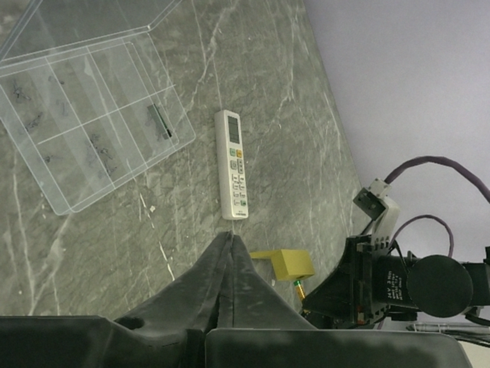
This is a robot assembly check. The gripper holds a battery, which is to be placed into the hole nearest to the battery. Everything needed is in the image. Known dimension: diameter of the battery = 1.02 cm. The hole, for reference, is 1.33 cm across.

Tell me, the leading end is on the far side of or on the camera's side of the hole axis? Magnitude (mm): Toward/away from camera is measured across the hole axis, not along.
Hard to tell from this view: probably between 21 mm to the camera's side and 5 mm to the far side. I'd look again from closer, or from another side.
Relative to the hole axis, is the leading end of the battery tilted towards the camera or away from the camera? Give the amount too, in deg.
Hard to tell from this view: somewhere between 33° towards and 2° towards. I'd look again from closer, or from another side.
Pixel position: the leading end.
(296, 280)
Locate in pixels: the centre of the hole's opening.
(300, 277)
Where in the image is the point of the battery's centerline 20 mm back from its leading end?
(301, 294)
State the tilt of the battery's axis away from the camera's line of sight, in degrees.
85°
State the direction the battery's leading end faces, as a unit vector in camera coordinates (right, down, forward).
[-0.34, -0.88, 0.32]
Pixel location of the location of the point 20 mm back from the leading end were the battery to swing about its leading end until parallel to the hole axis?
(300, 294)
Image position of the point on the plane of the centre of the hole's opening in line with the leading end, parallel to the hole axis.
(295, 278)
